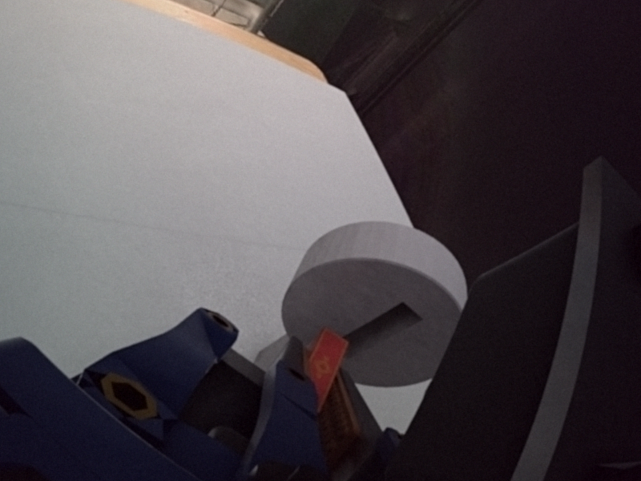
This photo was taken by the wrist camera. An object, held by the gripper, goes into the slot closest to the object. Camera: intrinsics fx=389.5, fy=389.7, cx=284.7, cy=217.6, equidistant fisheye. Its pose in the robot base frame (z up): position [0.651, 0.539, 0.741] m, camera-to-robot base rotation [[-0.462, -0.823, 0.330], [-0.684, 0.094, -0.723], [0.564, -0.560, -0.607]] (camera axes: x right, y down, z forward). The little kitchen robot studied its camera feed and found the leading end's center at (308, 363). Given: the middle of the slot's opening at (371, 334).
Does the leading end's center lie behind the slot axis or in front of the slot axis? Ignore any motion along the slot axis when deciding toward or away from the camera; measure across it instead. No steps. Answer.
Behind

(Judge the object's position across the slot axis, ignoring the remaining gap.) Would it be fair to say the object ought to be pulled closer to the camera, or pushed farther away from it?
pulled

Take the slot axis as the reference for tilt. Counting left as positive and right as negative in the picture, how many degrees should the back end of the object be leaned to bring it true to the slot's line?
-3.8°

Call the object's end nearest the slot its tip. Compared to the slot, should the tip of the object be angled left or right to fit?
Left.

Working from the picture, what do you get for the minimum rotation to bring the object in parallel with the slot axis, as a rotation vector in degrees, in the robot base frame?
[-2, -1, 6]

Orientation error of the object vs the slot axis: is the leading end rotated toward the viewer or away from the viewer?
Away

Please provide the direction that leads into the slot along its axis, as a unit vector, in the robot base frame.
[0.54, -0.84, 0.00]

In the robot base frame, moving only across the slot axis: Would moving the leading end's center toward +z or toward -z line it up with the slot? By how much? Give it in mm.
+z, 16.4 mm

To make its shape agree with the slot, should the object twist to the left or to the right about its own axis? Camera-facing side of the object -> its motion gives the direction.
Right

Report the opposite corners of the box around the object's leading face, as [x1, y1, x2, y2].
[275, 326, 349, 392]

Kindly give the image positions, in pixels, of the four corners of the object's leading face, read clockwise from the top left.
(324, 326), (349, 342), (295, 392), (275, 379)

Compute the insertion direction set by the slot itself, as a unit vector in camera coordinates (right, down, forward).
[0.33, -0.52, 0.79]

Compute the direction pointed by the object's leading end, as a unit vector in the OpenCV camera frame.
[0.38, -0.43, 0.82]

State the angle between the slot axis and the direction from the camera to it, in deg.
49.3°

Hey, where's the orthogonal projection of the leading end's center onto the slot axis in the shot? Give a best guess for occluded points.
(362, 368)

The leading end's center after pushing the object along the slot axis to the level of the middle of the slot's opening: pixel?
(320, 331)

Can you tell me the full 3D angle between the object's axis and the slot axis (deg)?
6.1°
